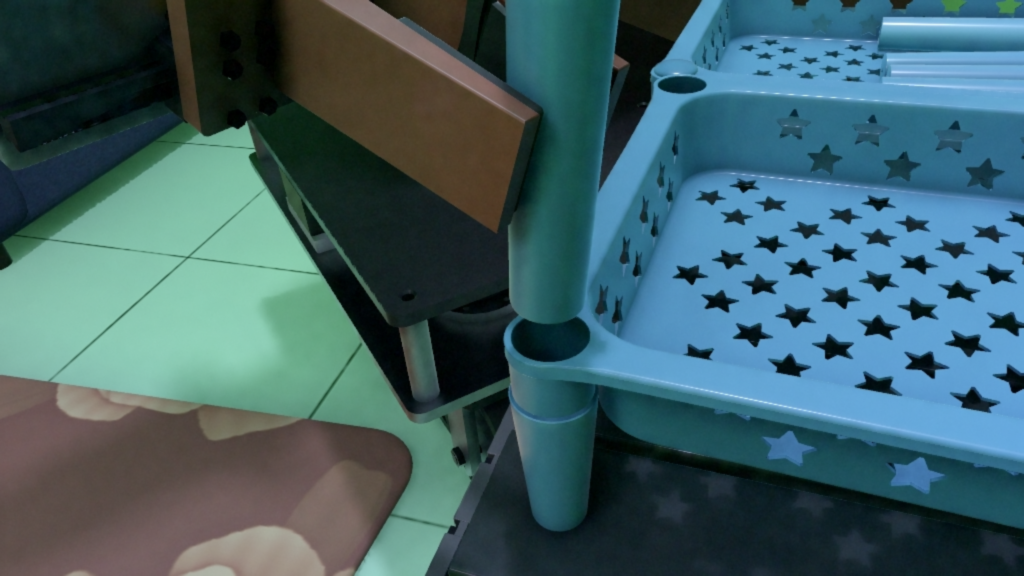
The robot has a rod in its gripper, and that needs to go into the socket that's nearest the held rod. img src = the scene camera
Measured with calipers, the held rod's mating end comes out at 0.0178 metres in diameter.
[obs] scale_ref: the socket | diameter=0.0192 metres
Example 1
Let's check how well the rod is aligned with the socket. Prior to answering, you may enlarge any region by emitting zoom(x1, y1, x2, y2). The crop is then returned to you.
zoom(260, 70, 710, 520)
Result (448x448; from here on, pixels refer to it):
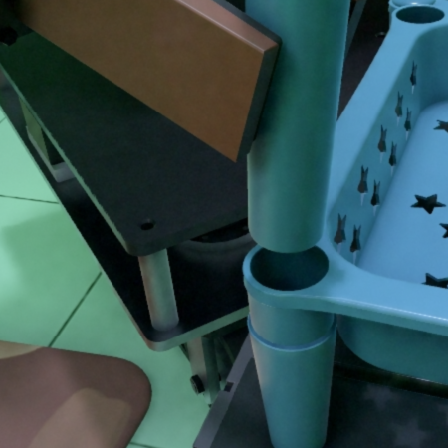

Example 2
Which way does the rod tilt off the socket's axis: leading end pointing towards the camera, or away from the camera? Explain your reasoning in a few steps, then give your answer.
Leading end at [285, 230]
50 mm back along its center line: [295, 32]
If it were straight, that would be at [274, 26]
The difference has a component of 6.3 px towards the camera
At about 2.03 px/mm, that's 6.3 / 2.03 = 3.1 mm
Its top leans asin(3.1 / 50) = 4° that way, so its leading end points away from the camera
=> Away

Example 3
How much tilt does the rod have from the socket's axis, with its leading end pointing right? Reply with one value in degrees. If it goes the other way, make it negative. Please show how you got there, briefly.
Leading end at [285, 230]
50 mm back along its center line: [295, 32]
If it were straight, that would be at [274, 26]
The difference has a component of 21.0 px right
At about 5.21 px/mm, that's 21.0 / 5.21 = 4.0 mm
Its top leans asin(4.0 / 50) = 5° that way, so its leading end points left
=> -5

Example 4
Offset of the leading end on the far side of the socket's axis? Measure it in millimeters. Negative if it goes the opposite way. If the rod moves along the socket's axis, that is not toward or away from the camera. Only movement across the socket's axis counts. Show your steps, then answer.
Leading end at [285, 230], socket at [289, 263]
Gap along the axis ≈ 12.8 mm
Pushed straight in, it lands at [288, 272]
Its miss has a component of 8.5 px towards the camera
Scale that way ≈ 2.64 px/mm
Offset = 8.5 / 2.64 = 3.2 mm
=> -3.2

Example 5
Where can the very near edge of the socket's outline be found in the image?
[290, 290]

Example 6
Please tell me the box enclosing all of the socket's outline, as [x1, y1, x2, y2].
[249, 239, 328, 289]

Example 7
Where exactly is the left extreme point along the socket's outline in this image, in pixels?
[249, 265]

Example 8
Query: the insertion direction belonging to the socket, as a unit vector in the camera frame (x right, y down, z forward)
[0.07, 0.80, 0.59]

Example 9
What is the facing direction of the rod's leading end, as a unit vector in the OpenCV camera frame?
[-0.01, 0.77, 0.64]

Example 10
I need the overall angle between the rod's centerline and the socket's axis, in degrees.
6
